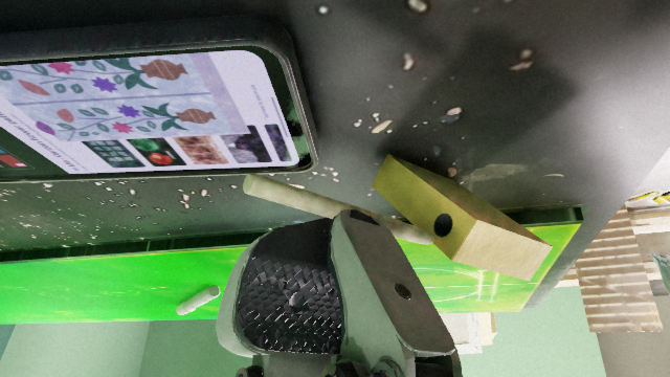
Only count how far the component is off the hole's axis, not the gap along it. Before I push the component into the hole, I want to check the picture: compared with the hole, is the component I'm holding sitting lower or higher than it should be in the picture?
lower
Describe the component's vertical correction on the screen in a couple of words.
Move it up
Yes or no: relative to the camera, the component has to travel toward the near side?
Yes
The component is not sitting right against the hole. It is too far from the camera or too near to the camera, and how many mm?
Too far from the camera, by 1.5 mm.
